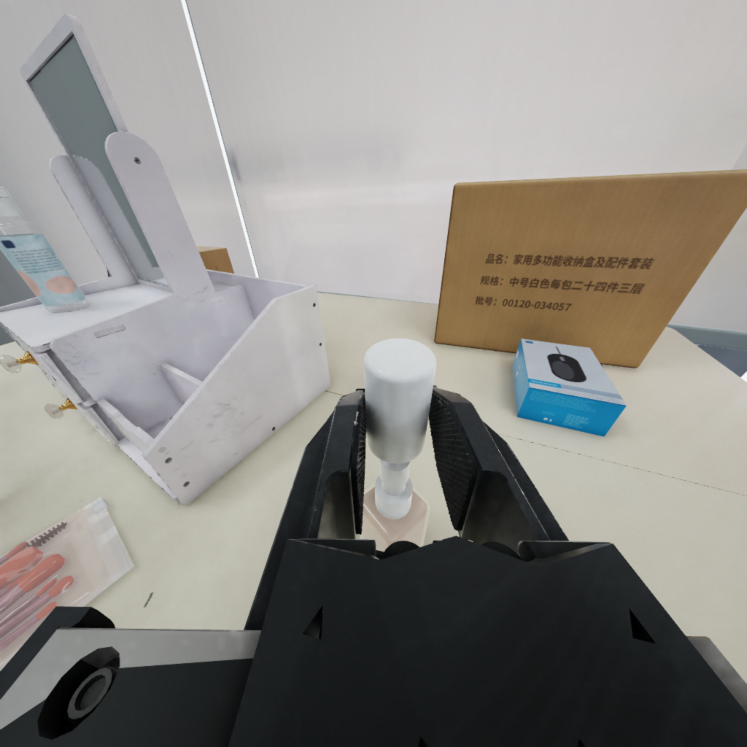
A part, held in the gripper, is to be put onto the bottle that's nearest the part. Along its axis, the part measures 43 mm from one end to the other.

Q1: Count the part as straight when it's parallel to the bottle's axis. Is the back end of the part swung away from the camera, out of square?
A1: No

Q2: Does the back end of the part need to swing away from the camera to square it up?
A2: Yes

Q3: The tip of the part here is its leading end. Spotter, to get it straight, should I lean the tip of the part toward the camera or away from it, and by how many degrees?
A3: Toward the camera, 4°

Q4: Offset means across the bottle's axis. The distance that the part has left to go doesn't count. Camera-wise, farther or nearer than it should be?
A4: Nearer
